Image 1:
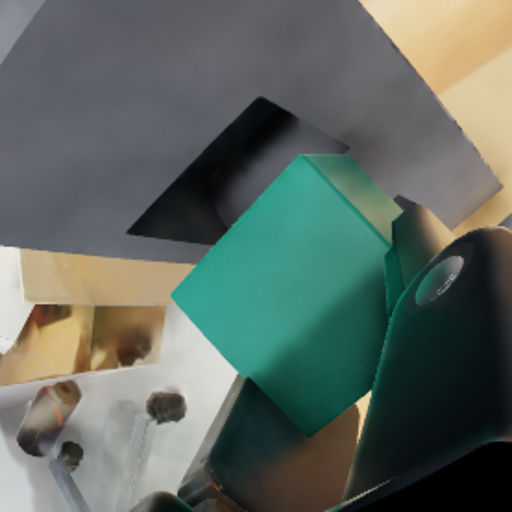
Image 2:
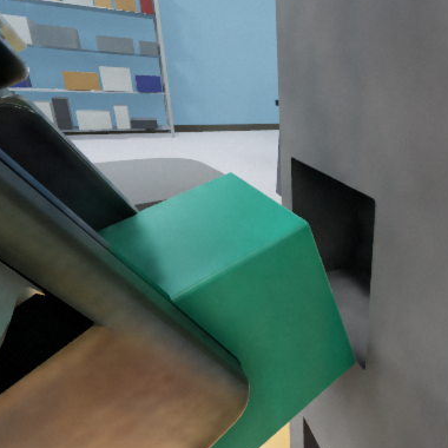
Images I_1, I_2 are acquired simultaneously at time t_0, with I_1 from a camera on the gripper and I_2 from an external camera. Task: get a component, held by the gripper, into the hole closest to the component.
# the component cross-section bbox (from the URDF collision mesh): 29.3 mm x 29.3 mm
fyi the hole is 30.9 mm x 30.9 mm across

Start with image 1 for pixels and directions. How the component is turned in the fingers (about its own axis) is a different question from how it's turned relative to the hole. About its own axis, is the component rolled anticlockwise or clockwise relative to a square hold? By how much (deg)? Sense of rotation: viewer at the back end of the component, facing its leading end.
clockwise, 1°
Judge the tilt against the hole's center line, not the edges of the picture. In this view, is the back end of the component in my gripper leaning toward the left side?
No
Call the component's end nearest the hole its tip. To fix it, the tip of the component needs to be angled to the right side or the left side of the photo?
It needs to be angled to the right side.
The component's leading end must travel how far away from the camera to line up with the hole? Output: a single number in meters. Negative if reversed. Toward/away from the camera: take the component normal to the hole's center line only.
+0.0002
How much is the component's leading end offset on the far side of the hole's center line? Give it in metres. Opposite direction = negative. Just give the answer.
-0.0002
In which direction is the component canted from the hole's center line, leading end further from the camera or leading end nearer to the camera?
nearer
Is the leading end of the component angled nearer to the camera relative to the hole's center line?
yes
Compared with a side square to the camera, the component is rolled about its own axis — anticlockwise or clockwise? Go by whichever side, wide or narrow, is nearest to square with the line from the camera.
anticlockwise
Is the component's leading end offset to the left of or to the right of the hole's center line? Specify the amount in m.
right, 0.0002 m
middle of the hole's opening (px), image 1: [246, 187]
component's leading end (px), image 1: [265, 216]
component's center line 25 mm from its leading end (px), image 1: [372, 329]
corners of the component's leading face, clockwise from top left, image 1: [300, 151], [347, 152], [243, 259], [166, 296]
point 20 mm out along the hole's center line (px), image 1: [306, 285]
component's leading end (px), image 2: [291, 261]
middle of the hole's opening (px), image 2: [324, 252]
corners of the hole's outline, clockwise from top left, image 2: [290, 156], [375, 199], [365, 371], [293, 283]
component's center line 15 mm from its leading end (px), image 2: [209, 312]
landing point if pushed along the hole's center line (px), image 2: [324, 252]
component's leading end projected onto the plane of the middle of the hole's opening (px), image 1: [247, 185]
